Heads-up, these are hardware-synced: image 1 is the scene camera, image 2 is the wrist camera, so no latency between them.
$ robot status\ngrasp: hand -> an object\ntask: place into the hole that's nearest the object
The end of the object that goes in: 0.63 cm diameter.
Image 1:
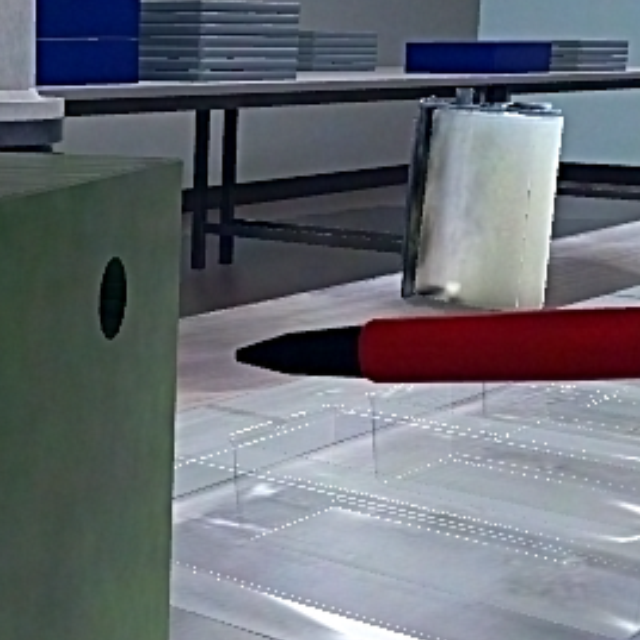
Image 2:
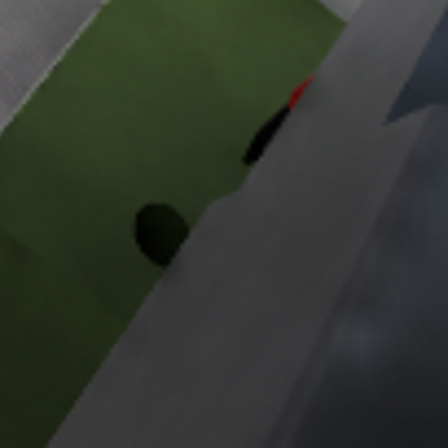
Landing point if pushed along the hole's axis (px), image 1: [106, 344]
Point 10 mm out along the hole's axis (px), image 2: [209, 190]
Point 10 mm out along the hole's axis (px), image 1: [211, 305]
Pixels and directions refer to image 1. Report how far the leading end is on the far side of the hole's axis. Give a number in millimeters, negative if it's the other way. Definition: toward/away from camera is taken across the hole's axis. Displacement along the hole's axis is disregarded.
-1
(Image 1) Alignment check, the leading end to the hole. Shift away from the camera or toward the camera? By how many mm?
Away, 1 mm
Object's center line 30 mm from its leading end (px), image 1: [575, 345]
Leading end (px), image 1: [237, 355]
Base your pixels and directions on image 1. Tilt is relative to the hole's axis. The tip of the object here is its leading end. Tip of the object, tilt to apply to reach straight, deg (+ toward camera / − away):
3°
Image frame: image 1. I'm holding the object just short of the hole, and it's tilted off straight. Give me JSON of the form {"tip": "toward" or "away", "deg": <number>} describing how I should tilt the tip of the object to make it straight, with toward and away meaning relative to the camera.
{"tip": "toward", "deg": 3}
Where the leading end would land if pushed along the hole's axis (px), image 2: [186, 216]
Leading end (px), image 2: [246, 160]
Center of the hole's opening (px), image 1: [113, 298]
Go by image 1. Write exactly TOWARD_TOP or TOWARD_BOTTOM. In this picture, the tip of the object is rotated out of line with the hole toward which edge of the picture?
TOWARD_BOTTOM
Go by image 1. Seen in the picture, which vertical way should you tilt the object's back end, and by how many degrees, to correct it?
Down, 6°
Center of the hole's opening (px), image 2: [163, 234]
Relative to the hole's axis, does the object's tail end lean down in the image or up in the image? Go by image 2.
Down
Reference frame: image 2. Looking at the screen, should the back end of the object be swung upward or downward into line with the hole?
upward
